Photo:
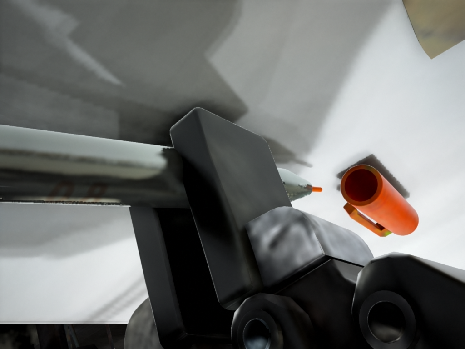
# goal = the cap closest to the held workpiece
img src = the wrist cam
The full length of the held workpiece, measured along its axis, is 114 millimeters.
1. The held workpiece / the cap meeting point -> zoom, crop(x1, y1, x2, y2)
crop(270, 120, 410, 260)
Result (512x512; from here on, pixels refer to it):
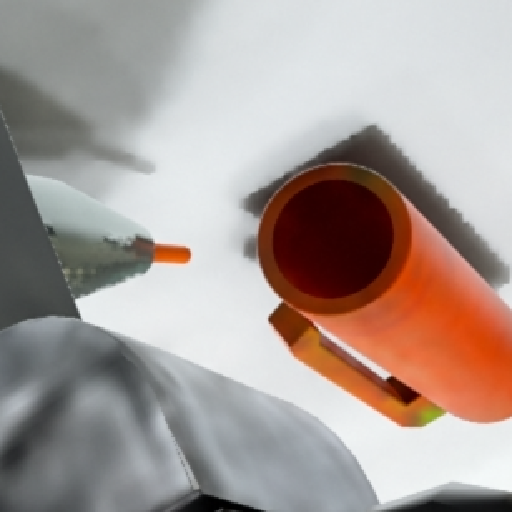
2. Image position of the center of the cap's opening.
(332, 238)
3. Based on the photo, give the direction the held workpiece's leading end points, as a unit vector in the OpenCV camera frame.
[0.59, 0.06, 0.80]
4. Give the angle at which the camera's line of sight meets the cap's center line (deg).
20°
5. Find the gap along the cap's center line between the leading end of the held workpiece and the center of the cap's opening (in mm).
14.9 mm
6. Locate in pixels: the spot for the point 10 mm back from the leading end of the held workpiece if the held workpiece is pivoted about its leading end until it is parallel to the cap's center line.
(135, 223)
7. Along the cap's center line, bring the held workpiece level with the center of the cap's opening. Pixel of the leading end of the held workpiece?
(245, 296)
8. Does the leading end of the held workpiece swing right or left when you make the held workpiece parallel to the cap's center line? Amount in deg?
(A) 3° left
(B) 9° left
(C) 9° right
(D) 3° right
B
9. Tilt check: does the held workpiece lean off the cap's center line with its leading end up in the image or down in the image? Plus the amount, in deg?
up, 9°
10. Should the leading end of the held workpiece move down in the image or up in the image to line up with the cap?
up
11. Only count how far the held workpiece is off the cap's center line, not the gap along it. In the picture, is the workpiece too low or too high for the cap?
It's too low in the picture.
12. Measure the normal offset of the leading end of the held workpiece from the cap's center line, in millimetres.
8.2 mm
